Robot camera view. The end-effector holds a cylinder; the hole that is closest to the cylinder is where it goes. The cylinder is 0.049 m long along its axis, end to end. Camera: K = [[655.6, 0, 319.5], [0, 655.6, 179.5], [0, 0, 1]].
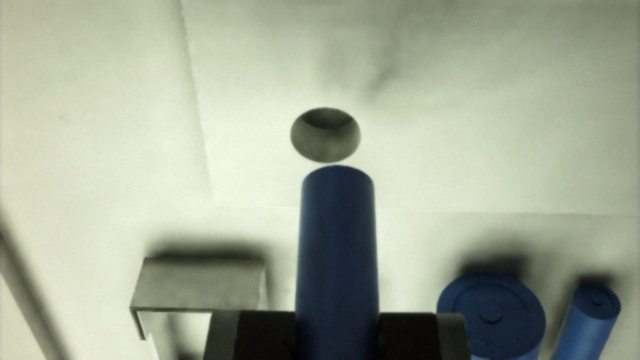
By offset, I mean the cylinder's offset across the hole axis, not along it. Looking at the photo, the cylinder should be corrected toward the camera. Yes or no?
No

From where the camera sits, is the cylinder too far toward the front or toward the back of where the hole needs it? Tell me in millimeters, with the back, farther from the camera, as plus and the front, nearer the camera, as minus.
-2.2 mm

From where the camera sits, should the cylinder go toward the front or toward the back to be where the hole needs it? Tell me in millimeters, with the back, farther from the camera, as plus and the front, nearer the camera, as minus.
+2.2 mm

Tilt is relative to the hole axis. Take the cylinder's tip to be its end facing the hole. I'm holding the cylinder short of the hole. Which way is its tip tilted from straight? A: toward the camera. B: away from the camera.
A

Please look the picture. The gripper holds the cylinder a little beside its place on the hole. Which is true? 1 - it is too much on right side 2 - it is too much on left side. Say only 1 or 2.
1
